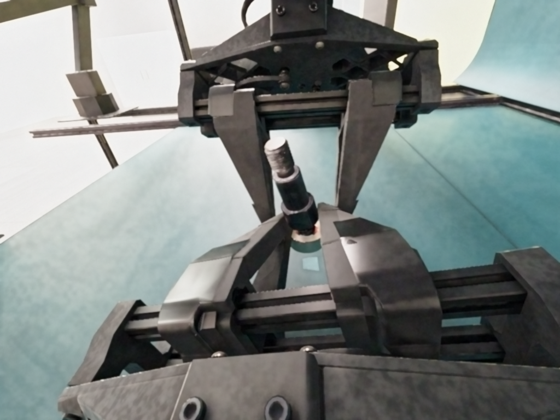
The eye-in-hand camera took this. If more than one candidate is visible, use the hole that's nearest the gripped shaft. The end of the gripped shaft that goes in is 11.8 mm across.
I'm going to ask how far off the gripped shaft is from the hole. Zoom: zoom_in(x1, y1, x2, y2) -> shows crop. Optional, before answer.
zoom_in(260, 180, 360, 280)
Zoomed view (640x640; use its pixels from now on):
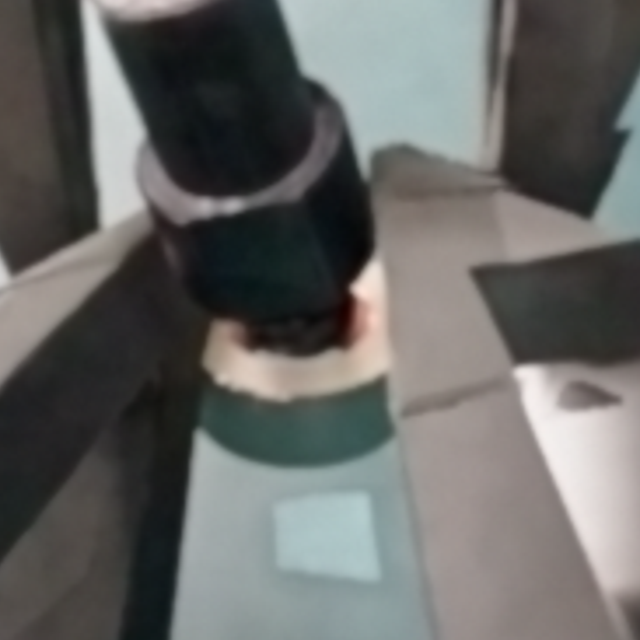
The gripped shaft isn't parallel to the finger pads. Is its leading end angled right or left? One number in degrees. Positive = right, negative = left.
0
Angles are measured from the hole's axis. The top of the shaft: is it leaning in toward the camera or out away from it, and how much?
In toward the camera, 12 degrees
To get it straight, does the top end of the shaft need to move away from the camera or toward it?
Away
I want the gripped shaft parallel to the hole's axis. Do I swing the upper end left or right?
right
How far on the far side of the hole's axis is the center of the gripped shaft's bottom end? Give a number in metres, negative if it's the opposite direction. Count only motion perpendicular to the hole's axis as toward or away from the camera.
-0.0036
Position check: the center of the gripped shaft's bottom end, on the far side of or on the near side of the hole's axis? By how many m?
near side, 0.0036 m
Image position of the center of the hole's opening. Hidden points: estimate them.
(296, 316)
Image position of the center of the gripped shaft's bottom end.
(303, 321)
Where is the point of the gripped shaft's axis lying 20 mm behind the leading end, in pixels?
(254, 190)
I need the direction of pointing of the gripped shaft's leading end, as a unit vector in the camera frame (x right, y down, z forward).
[0.30, 0.67, 0.68]
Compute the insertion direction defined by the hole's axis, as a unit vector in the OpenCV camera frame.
[0.09, 0.82, 0.56]
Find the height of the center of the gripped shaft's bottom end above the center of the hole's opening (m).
0.0023 m
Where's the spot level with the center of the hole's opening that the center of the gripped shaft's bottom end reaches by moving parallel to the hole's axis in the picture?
(303, 338)
